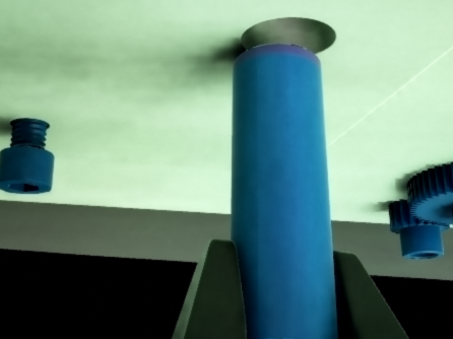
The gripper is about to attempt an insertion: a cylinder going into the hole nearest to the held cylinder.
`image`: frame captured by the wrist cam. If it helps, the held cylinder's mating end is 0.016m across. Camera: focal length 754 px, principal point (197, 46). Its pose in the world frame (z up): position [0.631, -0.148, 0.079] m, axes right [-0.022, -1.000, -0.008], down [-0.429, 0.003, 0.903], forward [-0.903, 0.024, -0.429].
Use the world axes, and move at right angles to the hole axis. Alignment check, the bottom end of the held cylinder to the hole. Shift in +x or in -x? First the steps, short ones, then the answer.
Move right ≈ 2.2 mm, along [0.10, -1.00, 0.00]
Move away from the camera ≈ -3.0 mm, along [-1.00, -0.10, 0.00]
x: 2.2 × 0.1 + -3.0 × -1.0 = 3.2 mm
Answer: +x
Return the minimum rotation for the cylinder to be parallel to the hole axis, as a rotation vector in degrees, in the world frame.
[1, -7, 0]
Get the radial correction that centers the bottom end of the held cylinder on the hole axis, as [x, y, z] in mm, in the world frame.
[3.2, -1.9, 0.0]
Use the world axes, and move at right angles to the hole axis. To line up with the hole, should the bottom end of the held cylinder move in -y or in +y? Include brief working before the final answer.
Move right ≈ 2.2 mm, along [0.10, -1.00, 0.00]
Move away from the camera ≈ -3.0 mm, along [-1.00, -0.10, 0.00]
y: 2.2 × -1.0 + -3.0 × -0.1 = -1.9 mm
Answer: -y
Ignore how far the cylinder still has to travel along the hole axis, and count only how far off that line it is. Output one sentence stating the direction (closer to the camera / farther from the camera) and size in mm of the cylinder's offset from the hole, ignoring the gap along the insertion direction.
The cylinder is 3.0 mm farther from the camera.
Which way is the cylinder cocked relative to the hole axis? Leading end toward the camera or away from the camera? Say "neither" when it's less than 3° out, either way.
Away
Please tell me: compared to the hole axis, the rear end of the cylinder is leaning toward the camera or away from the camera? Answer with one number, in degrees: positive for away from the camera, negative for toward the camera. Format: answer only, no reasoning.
-7
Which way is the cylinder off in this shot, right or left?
It's off to the left.
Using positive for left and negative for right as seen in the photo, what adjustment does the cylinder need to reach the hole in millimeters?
-2.2 mm
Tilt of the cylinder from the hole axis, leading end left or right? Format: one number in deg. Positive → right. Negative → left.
1
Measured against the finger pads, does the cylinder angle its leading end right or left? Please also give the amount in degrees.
0°
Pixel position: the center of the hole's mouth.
(288, 39)
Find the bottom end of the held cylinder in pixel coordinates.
(276, 65)
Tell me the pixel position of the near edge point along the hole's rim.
(287, 18)
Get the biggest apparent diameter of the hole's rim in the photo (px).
94
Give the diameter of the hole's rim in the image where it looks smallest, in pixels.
41
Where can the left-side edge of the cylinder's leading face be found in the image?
(232, 66)
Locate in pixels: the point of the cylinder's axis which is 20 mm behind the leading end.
(279, 167)
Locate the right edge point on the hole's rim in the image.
(335, 37)
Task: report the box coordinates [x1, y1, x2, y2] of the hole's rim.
[241, 18, 334, 59]
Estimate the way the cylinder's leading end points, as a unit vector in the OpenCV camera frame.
[0.04, -0.85, 0.53]
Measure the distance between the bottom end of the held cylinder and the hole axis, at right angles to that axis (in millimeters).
3.7
